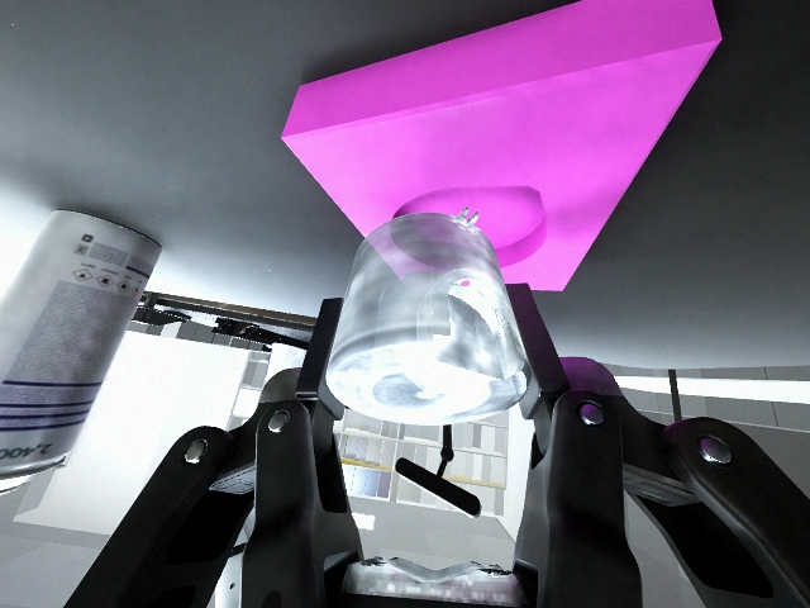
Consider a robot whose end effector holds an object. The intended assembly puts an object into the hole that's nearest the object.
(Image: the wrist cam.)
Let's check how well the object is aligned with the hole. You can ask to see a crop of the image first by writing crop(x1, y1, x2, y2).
crop(250, 20, 660, 430)
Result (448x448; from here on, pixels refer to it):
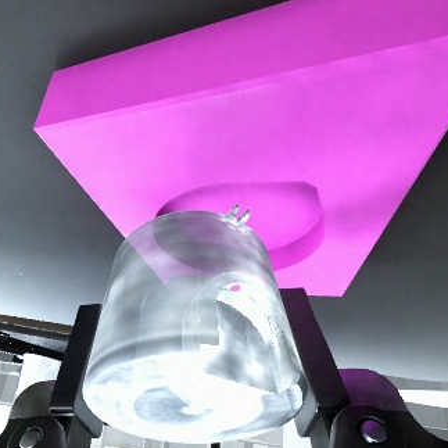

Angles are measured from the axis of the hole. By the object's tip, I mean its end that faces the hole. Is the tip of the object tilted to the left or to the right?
The tip is tilted to the left.

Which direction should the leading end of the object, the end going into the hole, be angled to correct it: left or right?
right

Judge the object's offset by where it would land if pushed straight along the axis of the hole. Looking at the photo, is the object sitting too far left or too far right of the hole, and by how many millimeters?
Too far left, 14 mm

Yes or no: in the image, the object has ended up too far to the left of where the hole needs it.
Yes

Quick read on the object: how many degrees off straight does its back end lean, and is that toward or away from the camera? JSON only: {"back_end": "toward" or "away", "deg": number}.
{"back_end": "toward", "deg": 25}

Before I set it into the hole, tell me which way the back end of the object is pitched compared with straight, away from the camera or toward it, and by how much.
Toward the camera by 25°

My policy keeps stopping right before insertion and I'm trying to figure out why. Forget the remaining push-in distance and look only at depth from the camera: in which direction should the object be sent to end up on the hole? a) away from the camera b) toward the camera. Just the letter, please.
b

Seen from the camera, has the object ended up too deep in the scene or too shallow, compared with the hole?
Too deep
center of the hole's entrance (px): [236, 238]
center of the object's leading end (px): [193, 277]
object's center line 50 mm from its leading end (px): [197, 405]
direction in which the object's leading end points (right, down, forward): [0.03, -0.75, 0.66]
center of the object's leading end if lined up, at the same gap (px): [233, 276]
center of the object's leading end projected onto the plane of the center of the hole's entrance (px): [198, 241]
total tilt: 26°
